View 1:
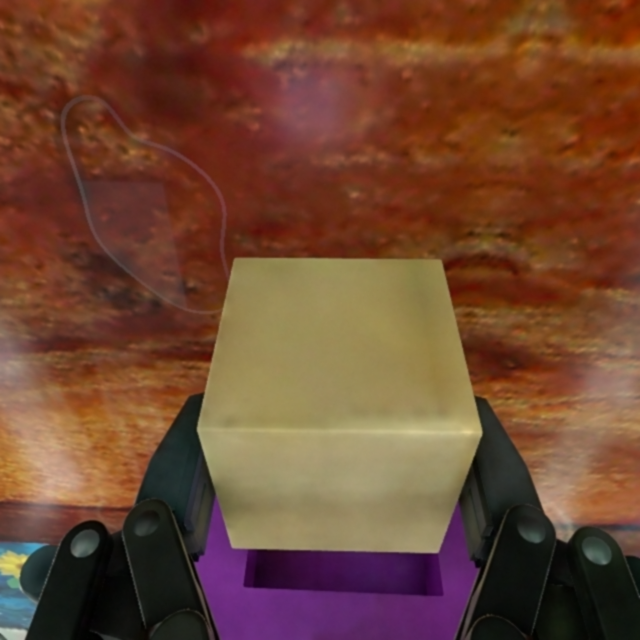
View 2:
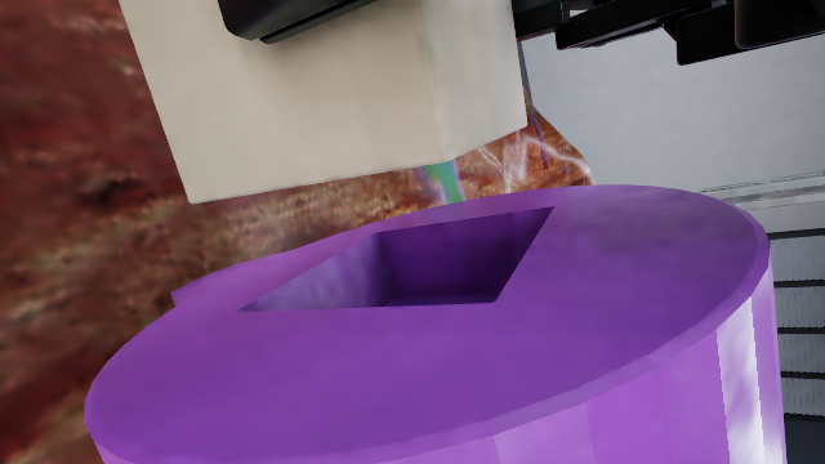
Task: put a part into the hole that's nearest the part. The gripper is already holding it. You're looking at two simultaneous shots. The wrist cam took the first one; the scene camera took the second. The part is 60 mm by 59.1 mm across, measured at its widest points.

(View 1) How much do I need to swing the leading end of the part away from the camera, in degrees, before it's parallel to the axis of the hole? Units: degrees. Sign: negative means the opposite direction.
-3
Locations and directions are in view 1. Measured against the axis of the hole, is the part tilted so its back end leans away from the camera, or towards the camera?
Towards
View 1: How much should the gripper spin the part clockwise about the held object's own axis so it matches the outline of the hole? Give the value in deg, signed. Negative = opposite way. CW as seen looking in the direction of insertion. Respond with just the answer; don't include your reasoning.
1
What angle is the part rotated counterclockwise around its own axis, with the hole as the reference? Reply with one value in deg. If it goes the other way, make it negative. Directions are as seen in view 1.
1
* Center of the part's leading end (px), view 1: [334, 460]
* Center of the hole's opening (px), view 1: [342, 500]
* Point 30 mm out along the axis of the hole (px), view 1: [347, 451]
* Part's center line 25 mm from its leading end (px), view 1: [335, 415]
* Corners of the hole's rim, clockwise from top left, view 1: [264, 426], [421, 433], [443, 596], [242, 587]
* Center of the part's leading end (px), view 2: [379, 161]
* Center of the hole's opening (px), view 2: [411, 253]
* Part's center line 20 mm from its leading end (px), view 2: [359, 73]
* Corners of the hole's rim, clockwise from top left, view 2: [233, 312], [376, 232], [554, 206], [494, 303]
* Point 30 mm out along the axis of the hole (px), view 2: [381, 137]
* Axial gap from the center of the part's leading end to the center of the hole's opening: 25 mm
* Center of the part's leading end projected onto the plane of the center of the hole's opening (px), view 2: [404, 258]
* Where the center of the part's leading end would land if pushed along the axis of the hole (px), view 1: [332, 500]
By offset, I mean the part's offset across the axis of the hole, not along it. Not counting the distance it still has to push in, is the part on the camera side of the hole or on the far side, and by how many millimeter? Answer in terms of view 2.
On the camera side, 3 mm.
